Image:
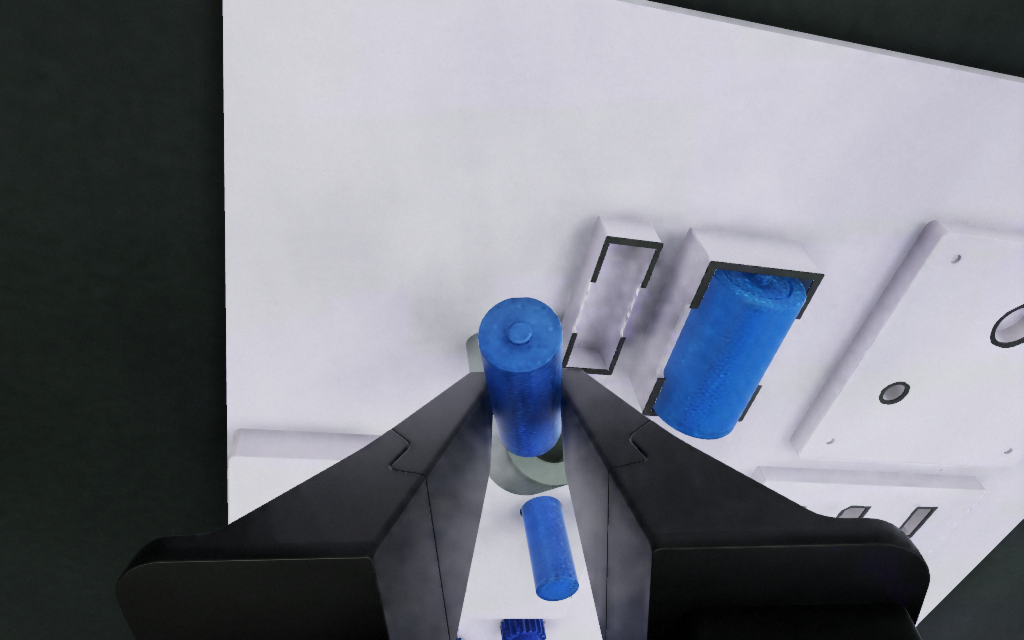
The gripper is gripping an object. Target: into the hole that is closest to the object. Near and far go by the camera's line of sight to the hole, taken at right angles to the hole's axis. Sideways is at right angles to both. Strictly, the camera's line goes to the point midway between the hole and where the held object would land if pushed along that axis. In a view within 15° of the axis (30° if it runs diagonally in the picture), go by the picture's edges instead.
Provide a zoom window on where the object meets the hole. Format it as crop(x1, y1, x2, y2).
crop(370, 290, 700, 620)
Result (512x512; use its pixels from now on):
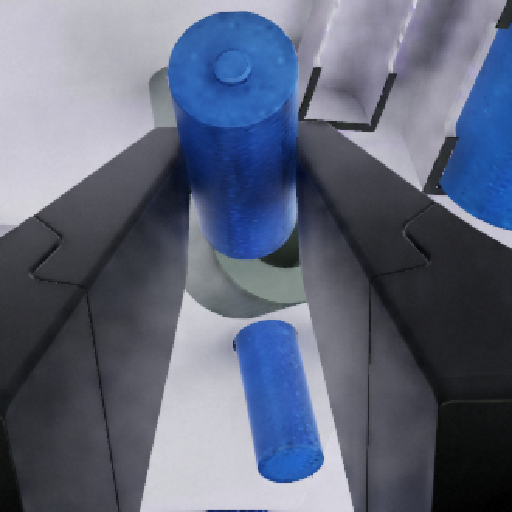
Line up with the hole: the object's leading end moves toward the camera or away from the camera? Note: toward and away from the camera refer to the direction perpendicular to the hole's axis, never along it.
Away
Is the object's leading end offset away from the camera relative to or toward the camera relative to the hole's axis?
Toward
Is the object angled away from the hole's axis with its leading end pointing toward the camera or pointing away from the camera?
Away
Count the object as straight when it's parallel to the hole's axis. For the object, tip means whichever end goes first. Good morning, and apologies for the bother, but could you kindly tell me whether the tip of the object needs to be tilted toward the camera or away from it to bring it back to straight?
Toward
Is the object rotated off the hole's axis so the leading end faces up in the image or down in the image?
Down
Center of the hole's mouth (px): (284, 222)
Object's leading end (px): (247, 213)
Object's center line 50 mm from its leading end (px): (229, 66)
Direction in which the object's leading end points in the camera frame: [0.06, 0.45, 0.89]
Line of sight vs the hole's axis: 20 deg
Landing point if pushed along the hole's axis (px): (207, 237)
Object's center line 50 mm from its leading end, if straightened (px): (372, 136)
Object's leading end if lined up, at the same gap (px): (333, 196)
